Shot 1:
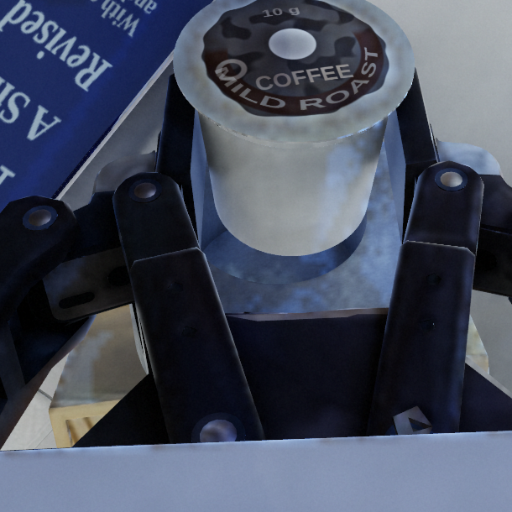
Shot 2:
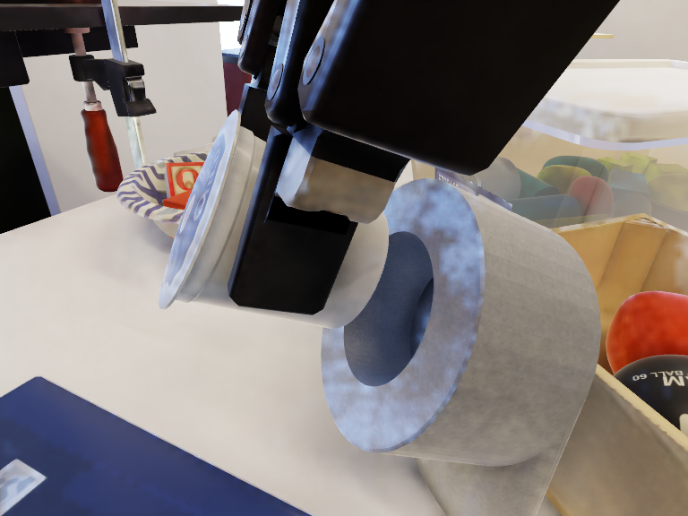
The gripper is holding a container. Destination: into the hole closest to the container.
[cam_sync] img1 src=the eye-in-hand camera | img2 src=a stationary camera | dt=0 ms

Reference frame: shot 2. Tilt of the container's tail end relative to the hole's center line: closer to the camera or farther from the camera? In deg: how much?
Closer, 1.4 degrees

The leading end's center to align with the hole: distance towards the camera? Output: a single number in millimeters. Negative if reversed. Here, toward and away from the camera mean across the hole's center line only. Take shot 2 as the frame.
-0.5

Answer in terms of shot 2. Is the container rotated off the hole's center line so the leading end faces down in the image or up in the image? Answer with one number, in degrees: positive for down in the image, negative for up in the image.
2.9

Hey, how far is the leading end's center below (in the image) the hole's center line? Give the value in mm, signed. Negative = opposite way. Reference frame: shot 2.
-8.5
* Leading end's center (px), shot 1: (291, 196)
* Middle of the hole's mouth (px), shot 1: (276, 211)
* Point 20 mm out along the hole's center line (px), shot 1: (277, 155)
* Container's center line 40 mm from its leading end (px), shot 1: (293, 73)
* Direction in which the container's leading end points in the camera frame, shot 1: [-0.02, 0.72, 0.69]
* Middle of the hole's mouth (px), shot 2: (382, 306)
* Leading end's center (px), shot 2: (351, 266)
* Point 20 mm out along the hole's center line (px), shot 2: (323, 289)
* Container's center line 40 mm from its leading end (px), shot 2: (216, 215)
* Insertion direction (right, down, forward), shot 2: [0.87, 0.28, 0.42]
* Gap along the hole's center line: 14.1 mm
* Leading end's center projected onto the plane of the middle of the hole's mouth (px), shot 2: (391, 279)
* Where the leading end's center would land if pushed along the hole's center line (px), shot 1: (290, 234)
